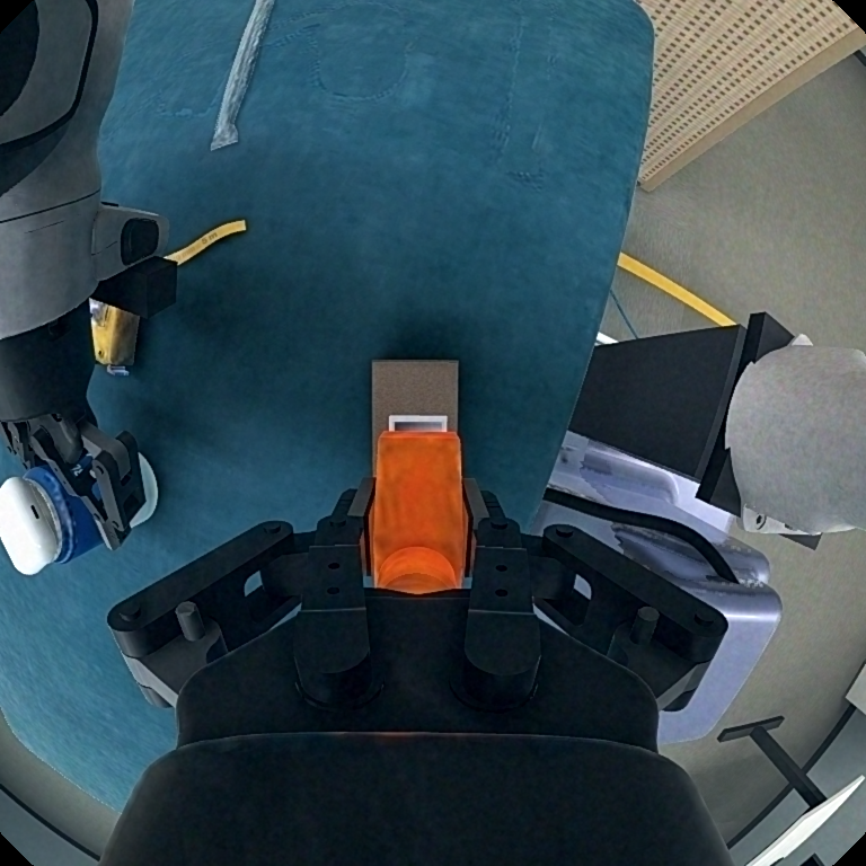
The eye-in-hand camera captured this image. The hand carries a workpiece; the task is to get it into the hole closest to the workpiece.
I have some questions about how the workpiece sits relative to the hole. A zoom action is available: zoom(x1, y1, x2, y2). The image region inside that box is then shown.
zoom(280, 350, 570, 640)
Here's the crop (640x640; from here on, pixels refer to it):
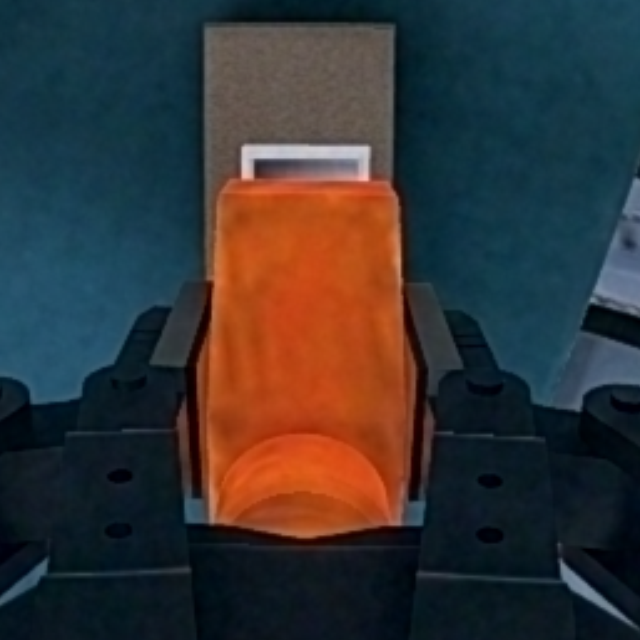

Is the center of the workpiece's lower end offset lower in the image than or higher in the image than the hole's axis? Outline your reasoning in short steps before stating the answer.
Leading end at [307, 338], hole at [305, 273]
Gap along the axis ≈ 72.7 mm
Pushed straight in, it lands at [307, 257]
Its miss has a component of 15.1 px up in the image
Scale that way ≈ 3.59 px/mm
Offset = 15.1 / 3.59 = 4.2 mm
Answer: Higher

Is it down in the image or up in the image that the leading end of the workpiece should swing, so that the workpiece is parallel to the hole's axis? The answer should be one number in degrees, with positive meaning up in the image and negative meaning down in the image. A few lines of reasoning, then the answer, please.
Leading end at [307, 338]
50 mm back along its center line: [305, 444]
If it were straight, that would be at [307, 446]
The difference has a component of 2.4 px up in the image
At about 6.51 px/mm, that's 2.4 / 6.51 = 0.4 mm
Its rear end leans asin(0.4 / 50) = 0° that way
Answer: 0

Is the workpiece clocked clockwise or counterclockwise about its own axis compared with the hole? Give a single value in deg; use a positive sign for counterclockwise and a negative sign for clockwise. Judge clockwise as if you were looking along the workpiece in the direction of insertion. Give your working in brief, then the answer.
Across its leading end, its midline runs from [230, 337] to [384, 339]
Matched to the hole, that would run from [230, 338] to [384, 338]
So it's rolled about 0°
Answer: 0
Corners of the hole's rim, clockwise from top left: [248, 158], [362, 159], [359, 380], [250, 380]
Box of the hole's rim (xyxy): [248, 158, 362, 380]
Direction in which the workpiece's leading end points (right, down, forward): [-0.03, -0.12, 0.99]
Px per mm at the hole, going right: 3.7
